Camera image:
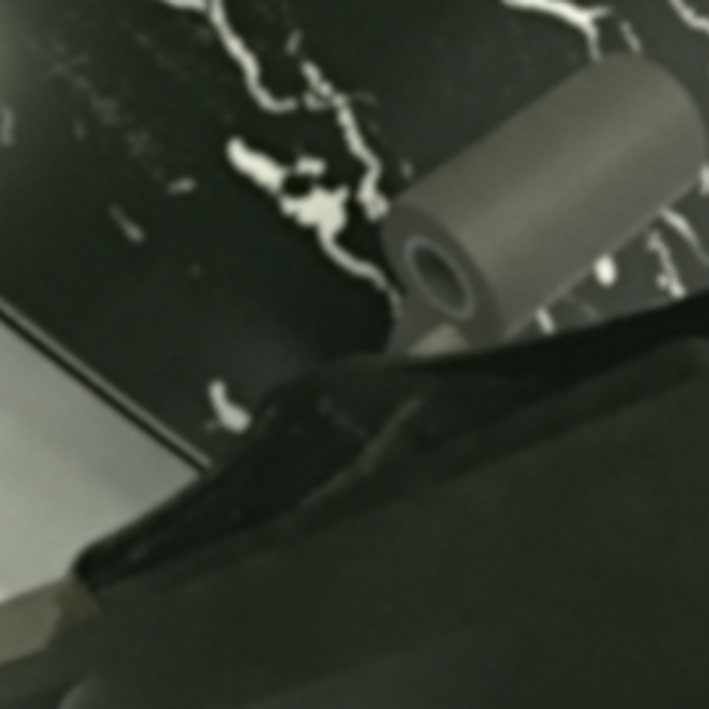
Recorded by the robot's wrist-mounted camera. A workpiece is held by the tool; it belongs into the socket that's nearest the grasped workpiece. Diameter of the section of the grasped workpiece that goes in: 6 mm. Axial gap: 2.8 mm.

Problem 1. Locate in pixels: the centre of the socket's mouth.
(439, 278)

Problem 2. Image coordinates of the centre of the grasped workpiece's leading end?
(457, 338)

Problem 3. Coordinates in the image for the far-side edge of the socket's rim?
(426, 289)

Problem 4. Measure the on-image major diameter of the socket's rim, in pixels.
82

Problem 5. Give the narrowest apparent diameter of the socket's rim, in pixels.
34

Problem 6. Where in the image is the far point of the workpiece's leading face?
(450, 343)

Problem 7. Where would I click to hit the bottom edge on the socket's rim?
(464, 311)

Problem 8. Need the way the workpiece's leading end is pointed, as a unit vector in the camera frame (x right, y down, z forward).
[0.72, -0.57, 0.40]

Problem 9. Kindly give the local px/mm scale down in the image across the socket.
7.0

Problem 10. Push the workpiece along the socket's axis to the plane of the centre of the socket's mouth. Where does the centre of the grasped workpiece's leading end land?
(471, 327)

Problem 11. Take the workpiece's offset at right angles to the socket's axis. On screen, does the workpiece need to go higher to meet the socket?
Yes
